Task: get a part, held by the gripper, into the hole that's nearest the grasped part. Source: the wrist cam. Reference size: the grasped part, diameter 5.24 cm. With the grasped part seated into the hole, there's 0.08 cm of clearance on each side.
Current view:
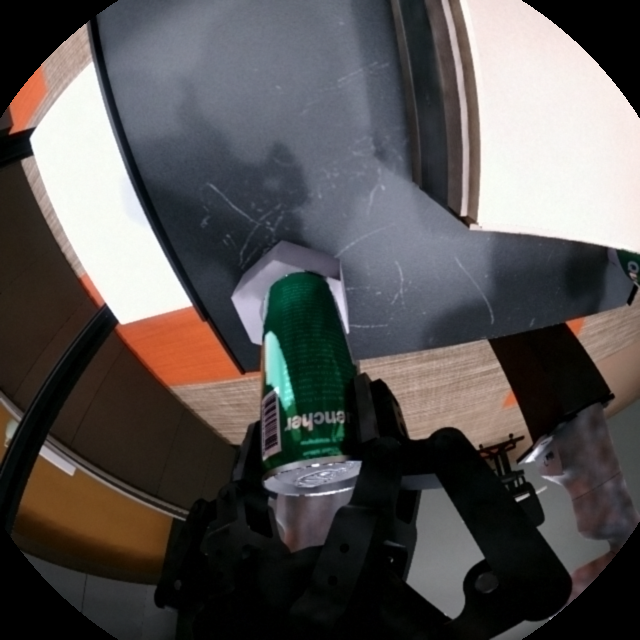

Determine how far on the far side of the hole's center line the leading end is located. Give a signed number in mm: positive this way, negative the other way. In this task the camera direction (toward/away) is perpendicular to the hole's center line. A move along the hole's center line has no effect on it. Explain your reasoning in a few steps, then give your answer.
Leading end at (299, 298), hole at (290, 315)
Gap along the axis ≈ 8.8 mm
Pushed straight in, it lands at (300, 291)
Its miss has a component of 25.4 px towards the camera
Scale that way ≈ 0.98 px/mm
Offset = 25.4 / 0.98 = 25.9 mm
Answer: -25.9
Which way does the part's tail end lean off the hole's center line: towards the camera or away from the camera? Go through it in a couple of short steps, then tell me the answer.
Leading end at (299, 298)
50 mm back along its center line: (305, 345)
If it were straight, that would be at (290, 346)
The difference has a component of 2.5 px towards the camera
At about 1.14 px/mm, that's 2.5 / 1.14 = 2.2 mm
Its tail end leans asin(2.2 / 50) = 3° that way, so its leading end points away from the camera
Answer: towards
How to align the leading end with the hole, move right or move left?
left
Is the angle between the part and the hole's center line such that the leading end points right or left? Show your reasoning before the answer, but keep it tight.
Leading end at (299, 298)
50 mm back along its center line: (305, 345)
If it were straight, that would be at (290, 346)
The difference has a component of 14.2 px right
At about 1.65 px/mm, that's 14.2 / 1.65 = 8.6 mm
Its tail end leans asin(8.6 / 50) = 10° that way, so its leading end points left
Answer: left
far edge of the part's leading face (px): (294, 322)
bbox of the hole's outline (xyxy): [259, 288, 322, 338]
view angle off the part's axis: 35 deg
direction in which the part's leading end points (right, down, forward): [-0.13, -0.64, 0.76]
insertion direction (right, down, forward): [0.05, -0.64, 0.76]
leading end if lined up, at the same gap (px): (289, 322)
